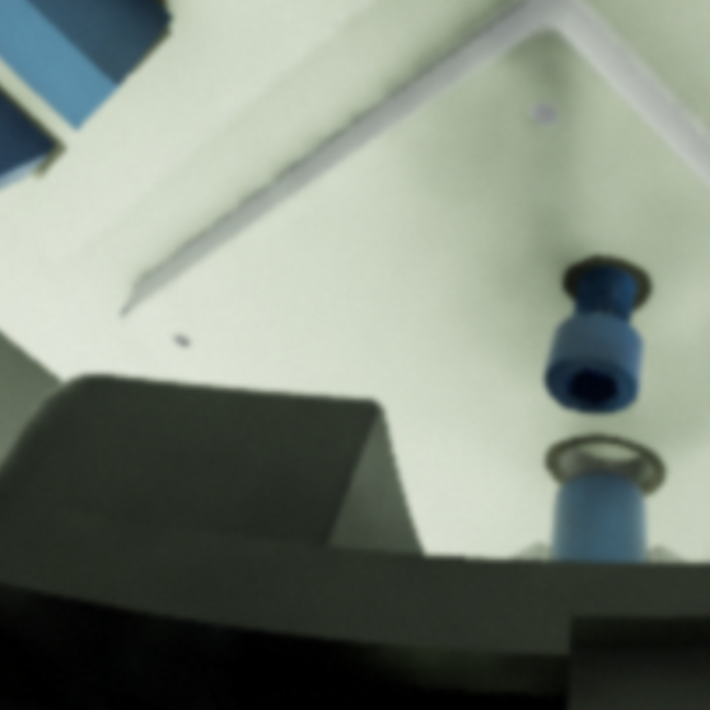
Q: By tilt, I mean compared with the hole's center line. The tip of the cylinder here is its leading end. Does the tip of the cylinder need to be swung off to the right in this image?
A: Yes.

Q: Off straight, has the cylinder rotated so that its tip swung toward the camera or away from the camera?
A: Away from the camera

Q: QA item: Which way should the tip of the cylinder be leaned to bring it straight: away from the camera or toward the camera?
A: The tip should be leaned 27° toward the camera.

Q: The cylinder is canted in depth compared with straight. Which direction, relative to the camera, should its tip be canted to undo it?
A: Toward the camera
